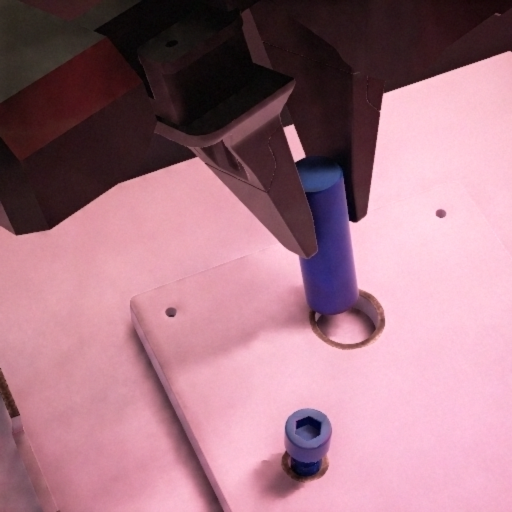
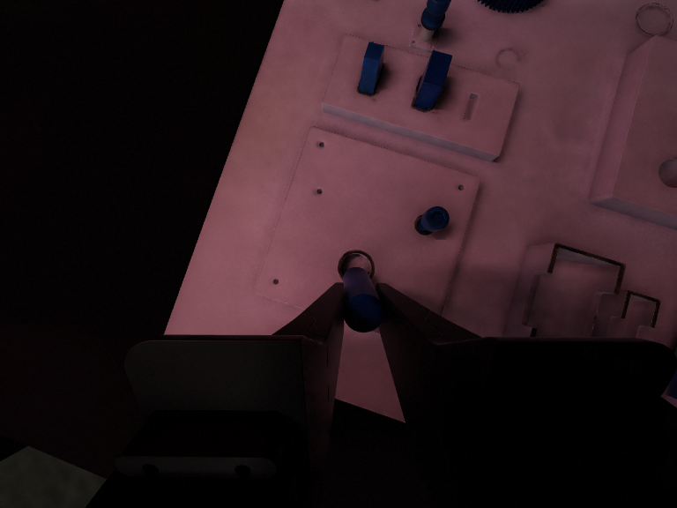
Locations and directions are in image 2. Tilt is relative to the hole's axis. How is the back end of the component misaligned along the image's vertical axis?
Tilted down
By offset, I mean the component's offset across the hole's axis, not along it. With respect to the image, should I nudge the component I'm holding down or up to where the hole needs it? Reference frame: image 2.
up
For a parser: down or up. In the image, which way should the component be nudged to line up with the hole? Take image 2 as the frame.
up
